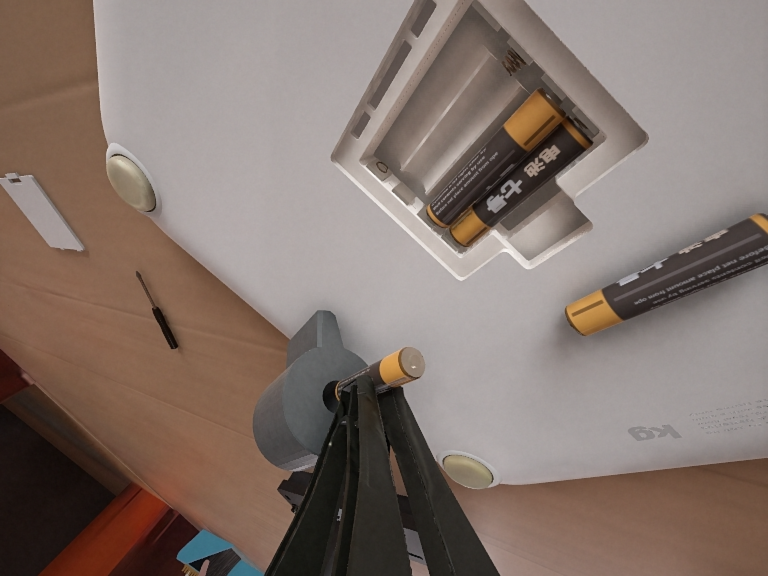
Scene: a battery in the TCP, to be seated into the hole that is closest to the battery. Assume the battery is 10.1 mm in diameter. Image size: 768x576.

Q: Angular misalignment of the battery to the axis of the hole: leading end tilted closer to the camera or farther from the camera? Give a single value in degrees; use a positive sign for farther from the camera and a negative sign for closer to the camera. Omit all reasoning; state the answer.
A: 3
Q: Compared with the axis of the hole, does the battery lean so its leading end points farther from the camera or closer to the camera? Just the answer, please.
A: farther
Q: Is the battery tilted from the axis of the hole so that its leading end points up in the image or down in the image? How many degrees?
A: 3° up
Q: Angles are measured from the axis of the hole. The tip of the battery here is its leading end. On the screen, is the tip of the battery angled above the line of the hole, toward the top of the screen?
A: Yes
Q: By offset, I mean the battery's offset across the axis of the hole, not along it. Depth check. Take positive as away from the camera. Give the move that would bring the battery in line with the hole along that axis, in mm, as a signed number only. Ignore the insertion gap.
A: -3.5
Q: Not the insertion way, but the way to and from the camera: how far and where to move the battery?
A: 3.5 mm closer to the camera
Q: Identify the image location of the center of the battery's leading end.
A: (345, 392)
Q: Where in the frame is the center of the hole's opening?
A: (337, 396)
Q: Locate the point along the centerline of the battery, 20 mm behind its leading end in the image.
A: (372, 380)
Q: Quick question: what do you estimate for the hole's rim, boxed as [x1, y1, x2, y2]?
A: [322, 380, 351, 414]
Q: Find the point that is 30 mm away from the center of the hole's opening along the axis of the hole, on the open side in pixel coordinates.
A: (379, 372)
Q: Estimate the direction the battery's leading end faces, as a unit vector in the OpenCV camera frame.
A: [-0.56, 0.45, 0.70]
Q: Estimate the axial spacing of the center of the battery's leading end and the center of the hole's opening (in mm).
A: 1.1
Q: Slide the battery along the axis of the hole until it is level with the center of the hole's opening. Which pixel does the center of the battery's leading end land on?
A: (344, 393)
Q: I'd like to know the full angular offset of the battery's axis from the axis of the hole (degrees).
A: 4
